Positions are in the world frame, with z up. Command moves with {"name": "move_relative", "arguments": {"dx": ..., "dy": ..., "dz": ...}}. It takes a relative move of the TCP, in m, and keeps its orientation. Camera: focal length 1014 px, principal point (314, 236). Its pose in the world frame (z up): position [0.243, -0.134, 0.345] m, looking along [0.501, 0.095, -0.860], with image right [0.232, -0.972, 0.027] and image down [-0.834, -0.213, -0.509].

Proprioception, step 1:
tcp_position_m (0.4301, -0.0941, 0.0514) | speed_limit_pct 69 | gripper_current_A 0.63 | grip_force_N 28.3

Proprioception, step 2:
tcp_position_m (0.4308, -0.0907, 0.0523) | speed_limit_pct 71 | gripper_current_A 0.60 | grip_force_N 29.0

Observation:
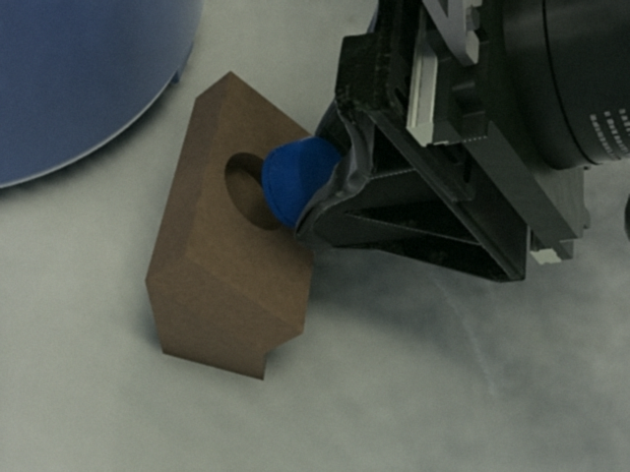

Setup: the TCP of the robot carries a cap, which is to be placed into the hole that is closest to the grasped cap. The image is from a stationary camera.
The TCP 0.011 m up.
{"name": "move_relative", "arguments": {"dx": 0.0000, "dy": 0.0000, "dz": 0.0110}}
